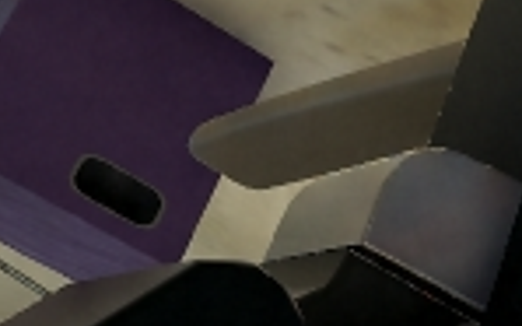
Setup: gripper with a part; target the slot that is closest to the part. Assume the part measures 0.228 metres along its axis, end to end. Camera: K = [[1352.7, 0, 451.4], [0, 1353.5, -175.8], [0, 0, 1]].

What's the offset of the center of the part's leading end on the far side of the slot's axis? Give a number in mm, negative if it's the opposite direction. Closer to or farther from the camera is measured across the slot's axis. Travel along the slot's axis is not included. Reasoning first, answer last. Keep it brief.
Leading end at [223, 159], slot at [118, 191]
Gap along the axis ≈ 30.7 mm
Pushed straight in, it lands at [148, 181]
Its miss has a component of 31.9 px away from the camera
Scale that way ≈ 5.77 px/mm
Offset = 31.9 / 5.77 = 5.5 mm
Answer: +5.5
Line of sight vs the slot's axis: 20 degrees
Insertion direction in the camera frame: [-0.54, 0.31, 0.78]
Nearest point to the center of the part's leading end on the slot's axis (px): [190, 170]
